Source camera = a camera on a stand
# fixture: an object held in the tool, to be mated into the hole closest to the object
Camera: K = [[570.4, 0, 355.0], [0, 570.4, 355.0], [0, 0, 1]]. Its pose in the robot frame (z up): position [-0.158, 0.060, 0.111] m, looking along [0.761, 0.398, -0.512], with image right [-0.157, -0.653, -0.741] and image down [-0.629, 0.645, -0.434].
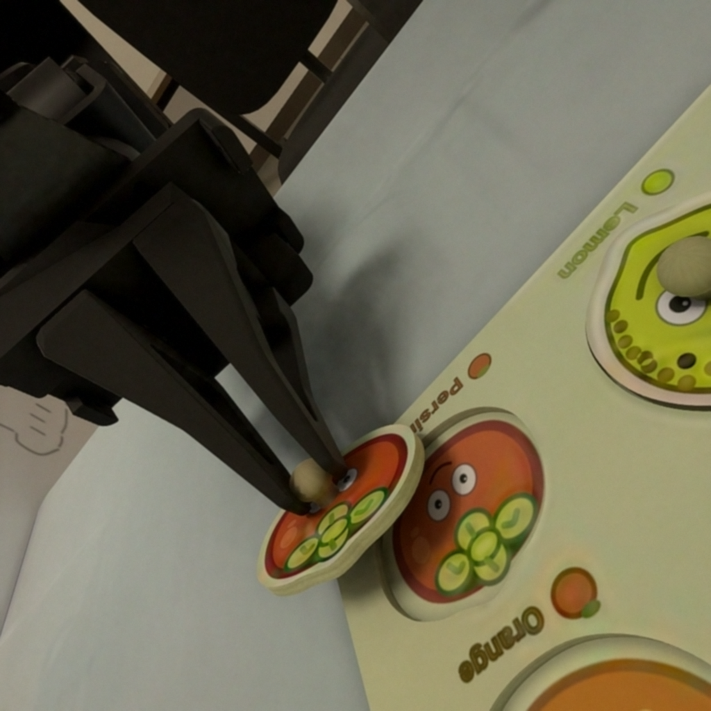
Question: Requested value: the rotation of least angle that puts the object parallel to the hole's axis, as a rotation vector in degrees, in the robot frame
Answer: [-8, -21, 0]
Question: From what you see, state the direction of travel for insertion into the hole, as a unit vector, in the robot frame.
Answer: [0.00, 0.00, -1.00]
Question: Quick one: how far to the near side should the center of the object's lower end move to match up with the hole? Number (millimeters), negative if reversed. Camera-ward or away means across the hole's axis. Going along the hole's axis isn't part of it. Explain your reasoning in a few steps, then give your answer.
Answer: Leading end at [343, 509], hole at [449, 507]
Gap along the axis ≈ 13.5 mm
Pushed straight in, it lands at [380, 524]
Its miss has a component of 57.8 px to the far side
Scale that way ≈ 2.69 px/mm
Offset = 57.8 / 2.69 = 21.5 mm
Answer: 21.5
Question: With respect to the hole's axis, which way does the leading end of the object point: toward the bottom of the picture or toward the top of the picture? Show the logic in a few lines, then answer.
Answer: Leading end at [343, 509]
10 mm back along its center line: [317, 484]
If it were straight, that would be at [313, 497]
The difference has a component of 13.9 px toward the top of the picture
At about 4.08 px/mm, that's 13.9 / 4.08 = 3.4 mm
Its rear end leans asin(3.4 / 10) = 20° that way, so its leading end points toward the bottom of the picture
Answer: down
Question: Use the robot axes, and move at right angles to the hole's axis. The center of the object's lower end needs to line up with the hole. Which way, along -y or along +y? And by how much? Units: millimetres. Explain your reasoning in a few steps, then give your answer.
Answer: Move toward the bottom of the picture ≈ -10.6 mm, along [-0.67, 0.74, 0.00]
Move to the far side ≈ -21.5 mm, along [0.74, 0.67, 0.00]
y: -10.6 × 0.74 + -21.5 × 0.67 = -22.2 mm
Answer: 22.2 mm -y
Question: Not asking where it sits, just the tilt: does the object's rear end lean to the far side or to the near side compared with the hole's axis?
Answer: far side
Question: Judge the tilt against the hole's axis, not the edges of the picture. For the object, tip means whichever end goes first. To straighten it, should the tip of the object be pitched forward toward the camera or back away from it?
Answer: The tip should be pitched back away from the camera.
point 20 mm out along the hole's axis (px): [390, 480]
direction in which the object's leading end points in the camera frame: [0.65, 0.71, 0.26]
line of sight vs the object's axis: 65 deg
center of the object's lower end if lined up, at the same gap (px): [410, 489]
